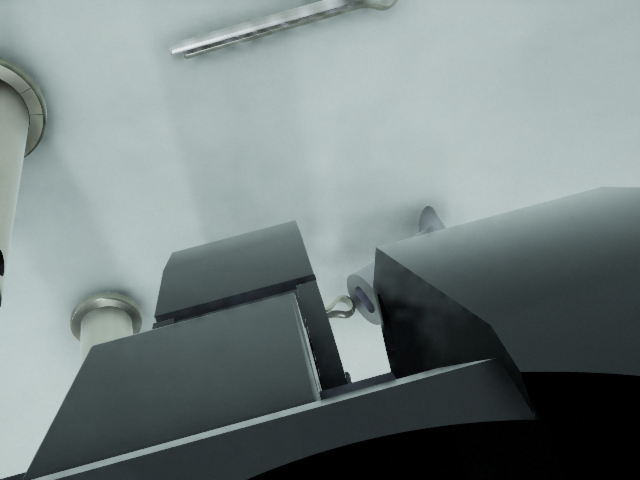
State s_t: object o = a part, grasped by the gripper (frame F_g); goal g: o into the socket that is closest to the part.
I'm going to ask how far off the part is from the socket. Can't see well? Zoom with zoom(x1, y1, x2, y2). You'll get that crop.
zoom(310, 250, 410, 350)
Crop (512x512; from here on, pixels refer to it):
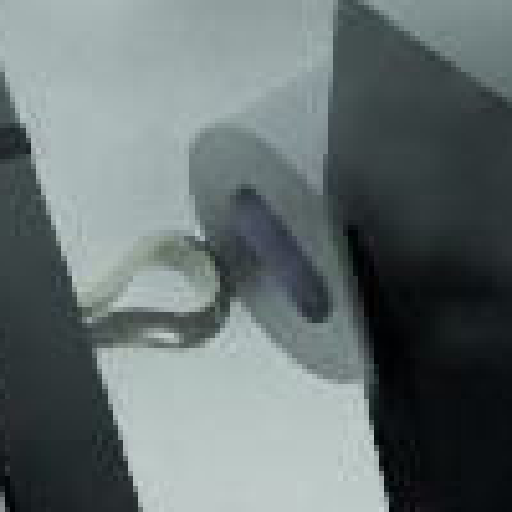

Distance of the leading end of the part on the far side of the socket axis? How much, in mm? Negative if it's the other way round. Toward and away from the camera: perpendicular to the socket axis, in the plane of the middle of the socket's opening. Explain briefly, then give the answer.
Leading end at [225, 270], socket at [280, 254]
Gap along the axis ≈ 0.1 mm
Pushed straight in, it lands at [227, 269]
Its miss has a component of 53.5 px further from the camera
Scale that way ≈ 8.15 px/mm
Offset = 53.5 / 8.15 = 6.6 mm
So: 6.6

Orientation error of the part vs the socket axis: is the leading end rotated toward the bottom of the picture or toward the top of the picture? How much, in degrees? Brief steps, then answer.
Leading end at [225, 270]
10 mm back along its center line: [58, 332]
If it were straight, that would be at [74, 364]
The difference has a component of 35.7 px toward the top of the picture
At about 19.62 px/mm, that's 35.7 / 19.62 = 1.8 mm
Its tail end leans asin(1.8 / 10) = 10° that way, so its leading end points toward the bottom of the picture
So: down, 10 deg
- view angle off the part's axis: 66 deg
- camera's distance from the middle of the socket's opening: 19.2 cm
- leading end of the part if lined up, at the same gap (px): [279, 255]
